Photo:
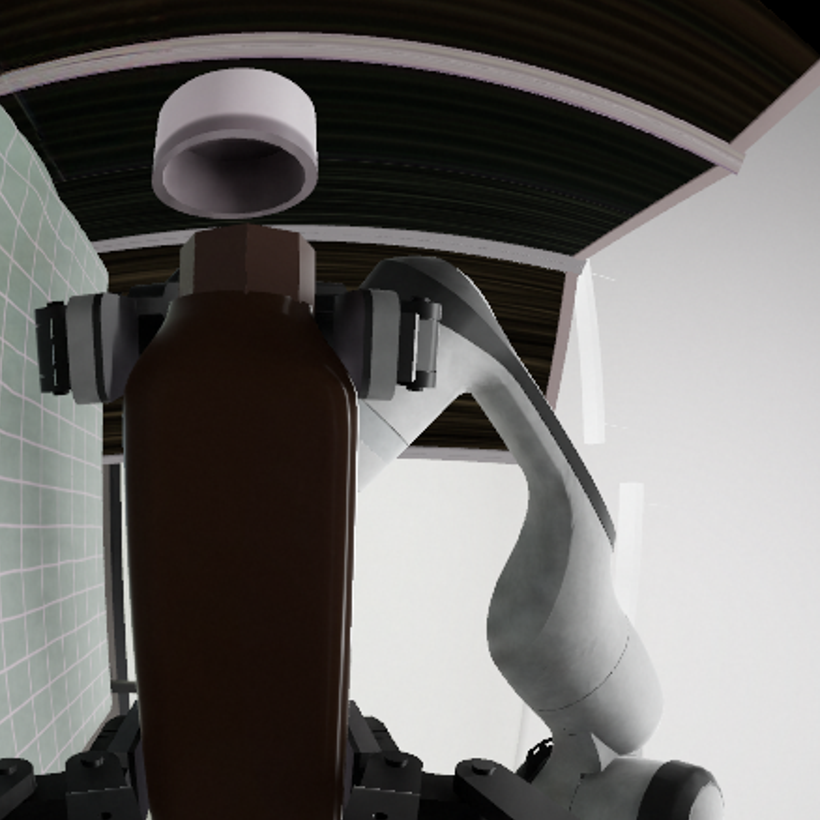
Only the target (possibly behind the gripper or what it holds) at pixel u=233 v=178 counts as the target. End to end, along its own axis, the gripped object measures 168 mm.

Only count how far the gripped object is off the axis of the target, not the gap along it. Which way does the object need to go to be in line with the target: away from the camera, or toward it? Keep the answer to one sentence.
It needs to go toward the camera.
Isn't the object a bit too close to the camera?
No
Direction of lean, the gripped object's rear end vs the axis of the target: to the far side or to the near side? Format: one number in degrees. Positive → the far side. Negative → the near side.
7
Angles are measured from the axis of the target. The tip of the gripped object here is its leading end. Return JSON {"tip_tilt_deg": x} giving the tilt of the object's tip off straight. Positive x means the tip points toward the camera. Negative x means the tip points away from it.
{"tip_tilt_deg": 7}
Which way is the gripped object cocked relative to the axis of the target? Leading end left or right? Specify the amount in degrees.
right, 1 degree
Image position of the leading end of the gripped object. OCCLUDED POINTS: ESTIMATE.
(247, 248)
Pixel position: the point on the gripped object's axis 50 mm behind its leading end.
(245, 457)
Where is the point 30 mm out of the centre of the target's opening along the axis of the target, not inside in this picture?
(233, 290)
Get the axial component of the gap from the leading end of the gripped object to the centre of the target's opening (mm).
15.6 mm
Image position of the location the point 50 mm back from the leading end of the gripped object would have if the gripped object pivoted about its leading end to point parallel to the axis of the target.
(249, 456)
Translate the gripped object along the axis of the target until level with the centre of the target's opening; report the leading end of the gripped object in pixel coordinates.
(247, 194)
